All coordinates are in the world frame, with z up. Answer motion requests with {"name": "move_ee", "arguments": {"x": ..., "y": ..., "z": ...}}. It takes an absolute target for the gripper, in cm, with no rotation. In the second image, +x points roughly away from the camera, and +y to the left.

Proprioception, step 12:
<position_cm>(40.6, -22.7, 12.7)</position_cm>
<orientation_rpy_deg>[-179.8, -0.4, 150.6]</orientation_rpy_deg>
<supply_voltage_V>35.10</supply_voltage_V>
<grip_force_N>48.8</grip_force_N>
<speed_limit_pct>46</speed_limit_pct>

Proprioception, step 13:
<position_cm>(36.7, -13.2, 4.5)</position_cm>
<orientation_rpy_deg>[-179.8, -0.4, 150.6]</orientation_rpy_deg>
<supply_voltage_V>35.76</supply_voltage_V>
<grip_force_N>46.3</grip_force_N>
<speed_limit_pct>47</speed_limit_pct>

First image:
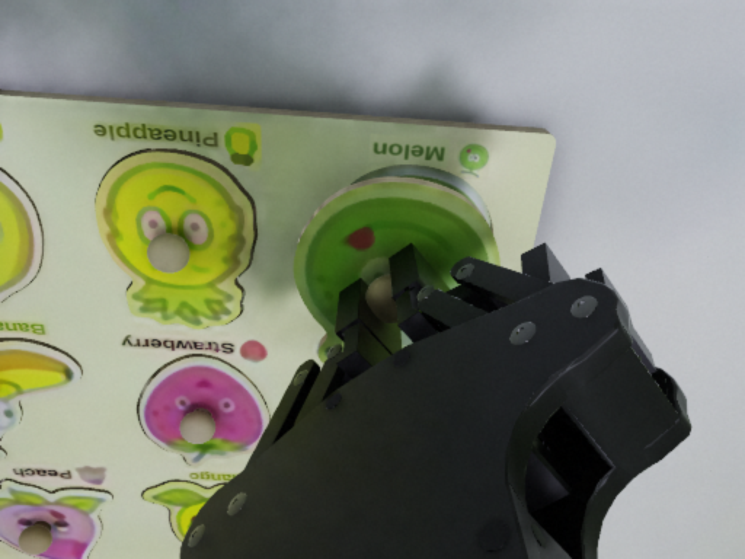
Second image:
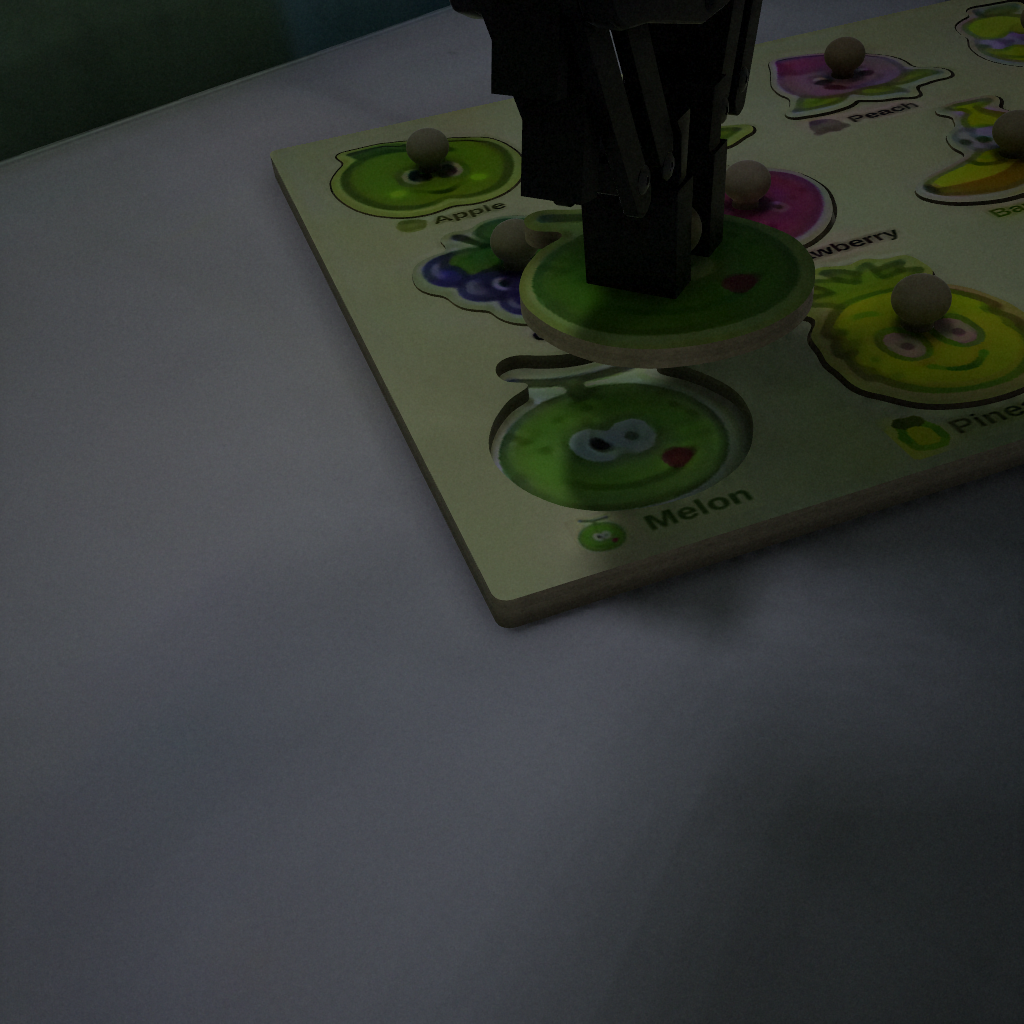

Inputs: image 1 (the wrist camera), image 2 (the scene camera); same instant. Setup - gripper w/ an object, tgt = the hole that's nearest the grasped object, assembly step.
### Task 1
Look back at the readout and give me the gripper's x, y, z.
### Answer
(36.7, -13.2, 4.5)

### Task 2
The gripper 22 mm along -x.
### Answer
{"name": "move_ee", "arguments": {"x": 34.5, "y": -13.2, "z": 4.5}}
